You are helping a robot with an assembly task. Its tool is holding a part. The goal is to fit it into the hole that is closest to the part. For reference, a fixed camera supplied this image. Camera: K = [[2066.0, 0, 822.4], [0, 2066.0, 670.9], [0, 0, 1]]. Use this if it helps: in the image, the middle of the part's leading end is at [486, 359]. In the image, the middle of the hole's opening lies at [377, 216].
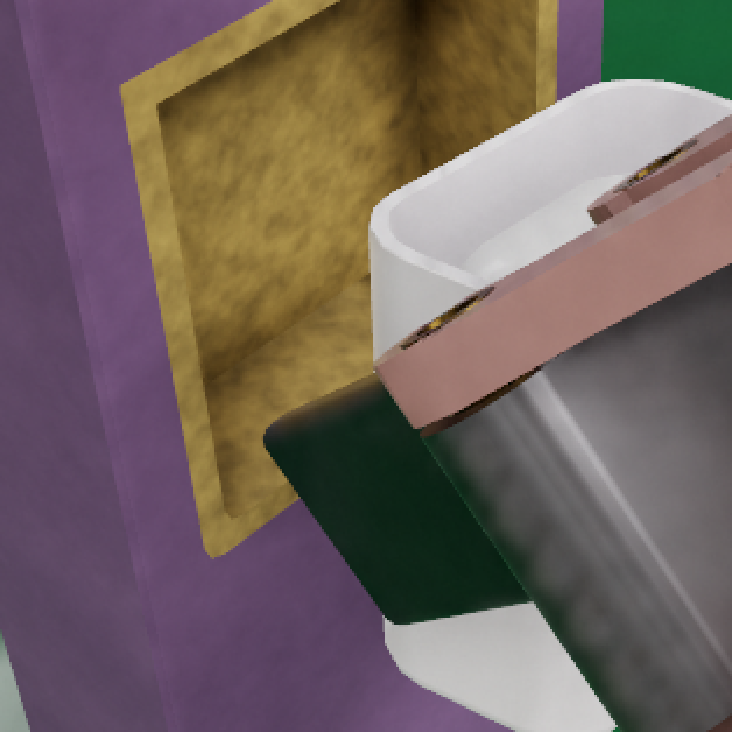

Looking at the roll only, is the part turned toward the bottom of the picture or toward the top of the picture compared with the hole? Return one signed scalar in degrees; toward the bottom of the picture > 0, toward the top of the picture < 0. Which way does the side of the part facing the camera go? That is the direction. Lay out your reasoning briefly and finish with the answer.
Across its leading end, its midline runs from [483, 550] to [489, 138]
Matched to the hole, that would run from [504, 532] to [465, 154]
So it's rolled about 9° toward the top of the picture
Final answer: -9
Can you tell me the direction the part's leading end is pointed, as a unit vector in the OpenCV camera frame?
[-0.87, -0.39, 0.31]
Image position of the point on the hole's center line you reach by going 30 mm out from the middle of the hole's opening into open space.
[619, 354]
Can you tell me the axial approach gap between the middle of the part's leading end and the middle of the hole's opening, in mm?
17.7
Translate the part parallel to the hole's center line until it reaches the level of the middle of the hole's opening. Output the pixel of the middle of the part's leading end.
[347, 278]
